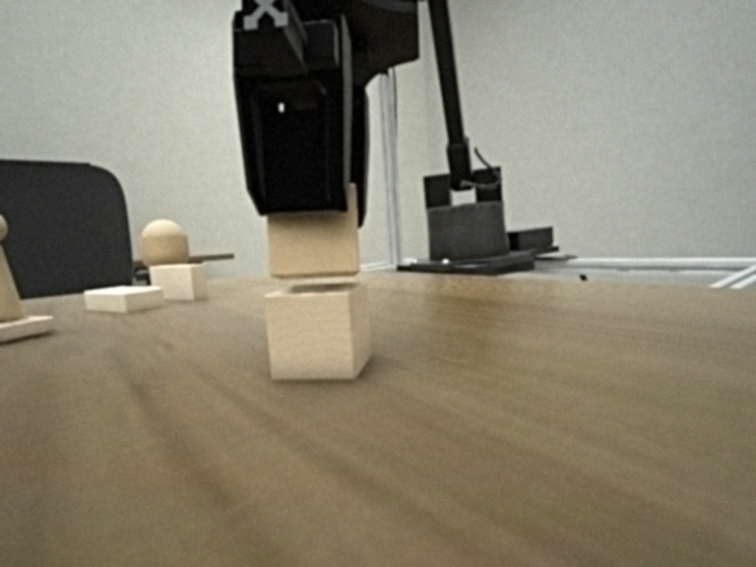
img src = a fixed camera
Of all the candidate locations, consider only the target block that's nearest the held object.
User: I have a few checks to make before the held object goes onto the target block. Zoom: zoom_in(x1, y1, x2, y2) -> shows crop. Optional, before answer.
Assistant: zoom_in(200, 200, 400, 400)
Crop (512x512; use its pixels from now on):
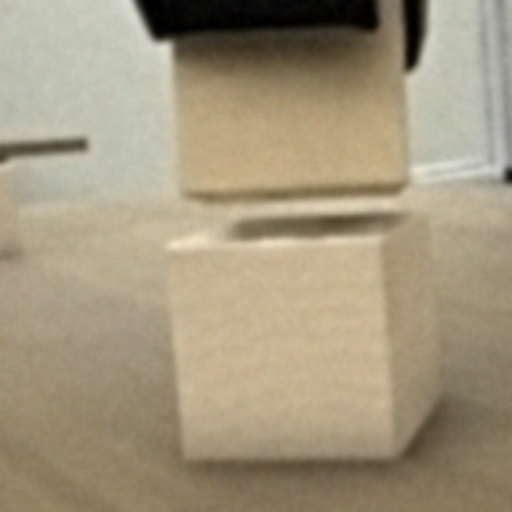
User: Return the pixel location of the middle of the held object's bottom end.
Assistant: (300, 196)
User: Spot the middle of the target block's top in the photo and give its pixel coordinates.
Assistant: (305, 225)
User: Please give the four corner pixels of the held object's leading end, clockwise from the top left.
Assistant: (177, 197), (411, 185), (401, 196), (208, 205)
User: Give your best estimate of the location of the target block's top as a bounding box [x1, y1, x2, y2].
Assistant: [161, 209, 429, 245]
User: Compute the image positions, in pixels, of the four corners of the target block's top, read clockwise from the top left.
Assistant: (161, 245), (244, 217), (429, 209), (382, 236)
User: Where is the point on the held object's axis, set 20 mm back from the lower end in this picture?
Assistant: (293, 47)
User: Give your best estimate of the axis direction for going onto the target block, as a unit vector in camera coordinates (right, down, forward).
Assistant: [0.06, 0.99, 0.11]
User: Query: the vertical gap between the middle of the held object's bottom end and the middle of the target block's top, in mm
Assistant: 4 mm
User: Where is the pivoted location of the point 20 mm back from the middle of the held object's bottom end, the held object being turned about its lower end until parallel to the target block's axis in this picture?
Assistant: (288, 45)
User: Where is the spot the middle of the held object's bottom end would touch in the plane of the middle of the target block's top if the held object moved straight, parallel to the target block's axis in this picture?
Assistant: (303, 226)
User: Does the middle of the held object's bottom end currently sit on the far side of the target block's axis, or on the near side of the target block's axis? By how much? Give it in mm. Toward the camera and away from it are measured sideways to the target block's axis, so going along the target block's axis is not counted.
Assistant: Can't tell exactly from this view: probably between 11 mm to the near side and 2 mm to the far side. A closer look or another angle would help.
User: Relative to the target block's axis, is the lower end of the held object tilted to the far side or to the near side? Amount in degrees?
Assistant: near side, 7.4°
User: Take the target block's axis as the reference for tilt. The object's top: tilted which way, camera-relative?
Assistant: Away from the camera.
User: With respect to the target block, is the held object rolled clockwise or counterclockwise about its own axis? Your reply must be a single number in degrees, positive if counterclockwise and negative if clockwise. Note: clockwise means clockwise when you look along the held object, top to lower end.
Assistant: 15.9
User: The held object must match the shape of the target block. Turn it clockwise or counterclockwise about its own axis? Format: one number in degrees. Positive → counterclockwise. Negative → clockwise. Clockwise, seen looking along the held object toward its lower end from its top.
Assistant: -15.9
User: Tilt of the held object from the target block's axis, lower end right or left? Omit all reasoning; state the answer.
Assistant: left
